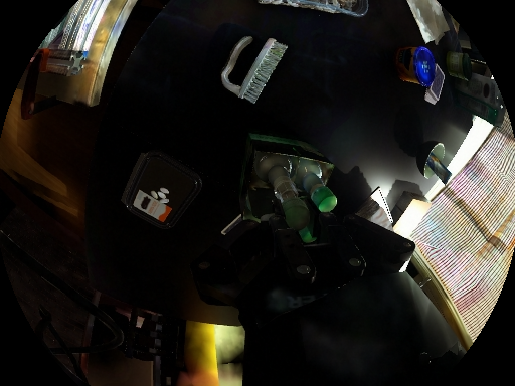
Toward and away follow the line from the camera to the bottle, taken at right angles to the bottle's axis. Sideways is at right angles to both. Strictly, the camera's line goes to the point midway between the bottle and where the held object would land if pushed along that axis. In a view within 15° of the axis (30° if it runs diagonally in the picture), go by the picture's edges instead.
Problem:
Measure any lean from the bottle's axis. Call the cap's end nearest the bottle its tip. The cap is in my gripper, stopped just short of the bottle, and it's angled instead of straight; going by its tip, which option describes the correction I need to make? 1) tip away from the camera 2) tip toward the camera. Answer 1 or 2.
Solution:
2

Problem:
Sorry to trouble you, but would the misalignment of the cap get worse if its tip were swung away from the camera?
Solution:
Yes

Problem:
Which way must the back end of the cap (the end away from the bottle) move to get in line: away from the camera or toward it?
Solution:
Away from the camera

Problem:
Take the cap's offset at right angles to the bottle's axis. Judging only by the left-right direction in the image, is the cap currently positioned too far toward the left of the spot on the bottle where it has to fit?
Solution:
Yes
